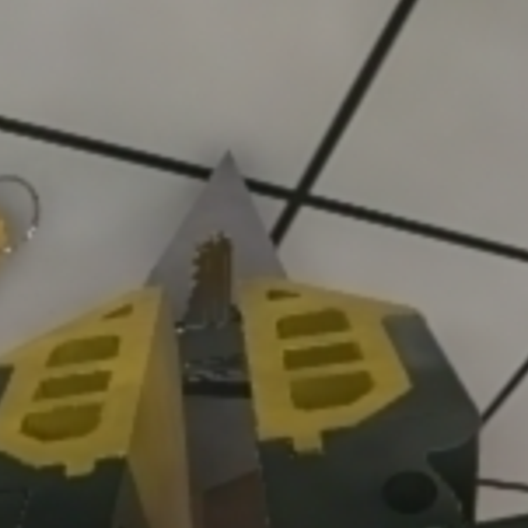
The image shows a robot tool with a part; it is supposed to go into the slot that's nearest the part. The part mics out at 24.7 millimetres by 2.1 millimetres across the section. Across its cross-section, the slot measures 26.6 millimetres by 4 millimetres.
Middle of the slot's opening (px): [211, 388]
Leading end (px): [211, 374]
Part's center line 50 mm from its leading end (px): [208, 241]
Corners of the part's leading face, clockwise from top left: [157, 378], [262, 360], [264, 370], [159, 388]
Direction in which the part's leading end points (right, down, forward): [-0.01, 0.51, 0.86]
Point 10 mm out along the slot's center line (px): [211, 354]
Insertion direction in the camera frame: [-0.01, 0.74, 0.67]
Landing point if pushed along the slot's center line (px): [211, 390]
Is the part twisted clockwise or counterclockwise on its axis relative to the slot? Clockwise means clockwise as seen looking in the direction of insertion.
Counterclockwise
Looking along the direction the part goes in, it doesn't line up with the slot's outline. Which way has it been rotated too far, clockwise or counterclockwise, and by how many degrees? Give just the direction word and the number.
counterclockwise 14
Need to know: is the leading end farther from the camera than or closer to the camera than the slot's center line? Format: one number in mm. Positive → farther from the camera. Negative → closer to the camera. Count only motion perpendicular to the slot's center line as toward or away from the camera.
-0.5
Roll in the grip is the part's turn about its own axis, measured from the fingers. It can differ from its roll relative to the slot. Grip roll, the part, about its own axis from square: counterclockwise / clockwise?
Counterclockwise
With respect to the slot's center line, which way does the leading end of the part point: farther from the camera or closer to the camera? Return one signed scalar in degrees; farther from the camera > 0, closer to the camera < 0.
17
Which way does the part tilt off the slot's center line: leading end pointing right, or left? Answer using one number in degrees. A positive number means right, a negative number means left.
0
